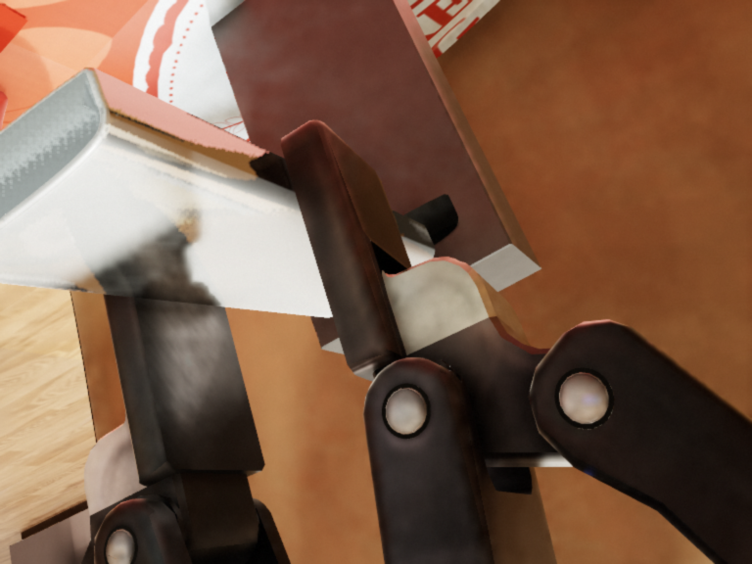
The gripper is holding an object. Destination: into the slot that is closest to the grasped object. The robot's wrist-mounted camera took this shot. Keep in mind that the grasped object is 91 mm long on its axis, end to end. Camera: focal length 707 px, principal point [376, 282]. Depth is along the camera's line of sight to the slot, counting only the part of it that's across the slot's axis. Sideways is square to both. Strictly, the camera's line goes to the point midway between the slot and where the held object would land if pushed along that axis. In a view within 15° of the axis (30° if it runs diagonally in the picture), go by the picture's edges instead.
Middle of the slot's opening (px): [396, 243]
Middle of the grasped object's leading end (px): [372, 274]
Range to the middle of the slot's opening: 16.6 cm
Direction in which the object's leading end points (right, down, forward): [0.42, 0.10, 0.90]
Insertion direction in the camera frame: [0.46, 0.20, 0.87]
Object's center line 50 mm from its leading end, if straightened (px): [225, 207]
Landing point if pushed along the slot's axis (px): [393, 283]
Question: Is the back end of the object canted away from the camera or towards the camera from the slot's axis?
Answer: Towards
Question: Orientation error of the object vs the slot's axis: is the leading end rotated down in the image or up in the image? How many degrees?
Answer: Up, 4 degrees
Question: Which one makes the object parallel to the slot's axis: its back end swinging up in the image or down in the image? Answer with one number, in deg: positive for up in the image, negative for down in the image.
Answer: 4
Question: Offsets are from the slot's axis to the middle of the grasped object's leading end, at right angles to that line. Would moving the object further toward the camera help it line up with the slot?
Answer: No
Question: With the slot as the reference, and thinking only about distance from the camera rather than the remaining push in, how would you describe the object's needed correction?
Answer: Further from the camera
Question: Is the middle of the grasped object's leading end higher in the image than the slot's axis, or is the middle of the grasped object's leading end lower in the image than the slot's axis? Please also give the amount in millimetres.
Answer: Lower, 8.7 mm
